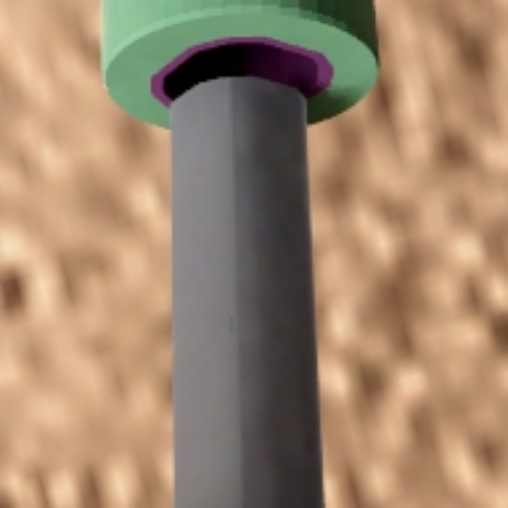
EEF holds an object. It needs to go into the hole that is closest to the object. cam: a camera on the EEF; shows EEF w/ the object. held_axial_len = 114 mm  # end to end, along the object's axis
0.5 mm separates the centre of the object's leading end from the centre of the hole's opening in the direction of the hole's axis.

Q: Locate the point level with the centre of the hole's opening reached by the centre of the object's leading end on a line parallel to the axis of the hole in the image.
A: (237, 101)
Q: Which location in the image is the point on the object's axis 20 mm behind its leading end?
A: (243, 318)
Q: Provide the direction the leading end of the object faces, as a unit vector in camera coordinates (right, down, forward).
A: [-0.03, -0.95, 0.32]
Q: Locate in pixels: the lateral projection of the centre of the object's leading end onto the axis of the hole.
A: (242, 87)
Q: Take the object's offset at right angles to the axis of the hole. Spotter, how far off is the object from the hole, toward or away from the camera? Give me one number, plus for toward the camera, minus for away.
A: -4.0 mm
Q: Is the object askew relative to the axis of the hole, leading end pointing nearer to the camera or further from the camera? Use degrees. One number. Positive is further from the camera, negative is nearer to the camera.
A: -1
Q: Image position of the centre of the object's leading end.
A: (237, 106)
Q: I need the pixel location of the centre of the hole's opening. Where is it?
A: (241, 81)
